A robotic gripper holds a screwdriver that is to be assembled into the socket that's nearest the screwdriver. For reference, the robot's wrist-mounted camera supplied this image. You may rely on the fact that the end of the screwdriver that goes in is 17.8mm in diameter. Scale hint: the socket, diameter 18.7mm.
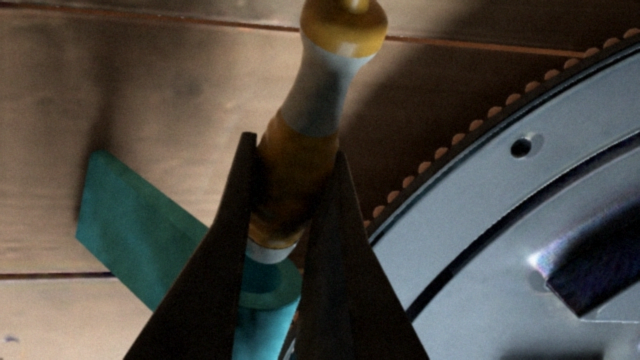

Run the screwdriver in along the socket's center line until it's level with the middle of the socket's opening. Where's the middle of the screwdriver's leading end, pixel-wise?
(253, 275)
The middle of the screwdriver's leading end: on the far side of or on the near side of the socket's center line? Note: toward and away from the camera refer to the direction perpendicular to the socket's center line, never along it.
near side
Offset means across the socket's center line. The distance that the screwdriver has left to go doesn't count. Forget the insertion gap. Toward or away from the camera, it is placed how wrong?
Too much toward the camera
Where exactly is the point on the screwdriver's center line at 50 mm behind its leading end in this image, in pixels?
(313, 108)
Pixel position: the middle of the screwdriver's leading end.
(263, 246)
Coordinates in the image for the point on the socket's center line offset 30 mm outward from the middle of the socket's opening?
(279, 176)
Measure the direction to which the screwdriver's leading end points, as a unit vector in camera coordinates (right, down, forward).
[-0.27, 0.65, 0.71]
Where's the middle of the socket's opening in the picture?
(248, 271)
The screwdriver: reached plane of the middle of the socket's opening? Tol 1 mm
no
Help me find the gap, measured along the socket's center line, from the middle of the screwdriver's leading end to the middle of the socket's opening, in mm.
9.6 mm
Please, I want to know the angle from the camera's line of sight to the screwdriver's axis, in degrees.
38°
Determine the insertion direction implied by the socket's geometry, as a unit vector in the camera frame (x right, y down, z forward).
[-0.30, 0.84, 0.44]
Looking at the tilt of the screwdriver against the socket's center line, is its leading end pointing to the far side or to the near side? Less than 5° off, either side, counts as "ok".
far side
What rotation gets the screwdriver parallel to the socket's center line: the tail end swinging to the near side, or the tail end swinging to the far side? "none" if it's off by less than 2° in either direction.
far side
